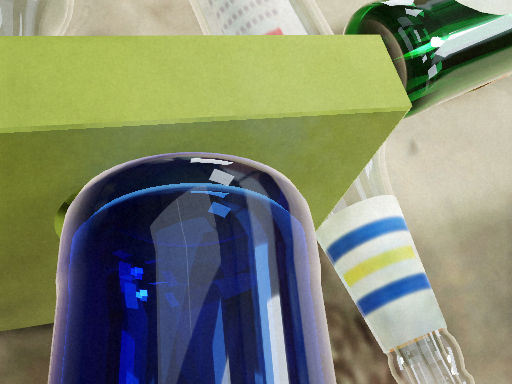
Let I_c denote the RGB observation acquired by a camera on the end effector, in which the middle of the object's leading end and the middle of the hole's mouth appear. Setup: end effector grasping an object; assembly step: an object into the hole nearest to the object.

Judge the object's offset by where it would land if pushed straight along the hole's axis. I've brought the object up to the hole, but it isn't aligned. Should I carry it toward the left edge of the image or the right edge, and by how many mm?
The left edge, 5.3 mm
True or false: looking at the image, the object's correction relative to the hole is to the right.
False
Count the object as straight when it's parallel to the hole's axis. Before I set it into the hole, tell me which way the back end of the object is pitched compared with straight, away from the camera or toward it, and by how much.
Toward the camera by 2°
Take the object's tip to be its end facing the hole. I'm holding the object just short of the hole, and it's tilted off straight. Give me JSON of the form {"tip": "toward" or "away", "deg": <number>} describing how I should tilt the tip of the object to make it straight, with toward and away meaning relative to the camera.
{"tip": "toward", "deg": 2}
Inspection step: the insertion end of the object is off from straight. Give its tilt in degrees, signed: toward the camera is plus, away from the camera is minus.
-2°
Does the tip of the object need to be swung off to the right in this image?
No.
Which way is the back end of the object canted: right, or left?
It's canted left.
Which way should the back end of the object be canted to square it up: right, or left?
It should be canted right.
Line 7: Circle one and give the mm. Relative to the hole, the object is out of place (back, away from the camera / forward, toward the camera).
Forward, toward the camera, 15.3 mm
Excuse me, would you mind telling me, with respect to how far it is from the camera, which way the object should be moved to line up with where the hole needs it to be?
Farther from the camera
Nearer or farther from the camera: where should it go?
farther
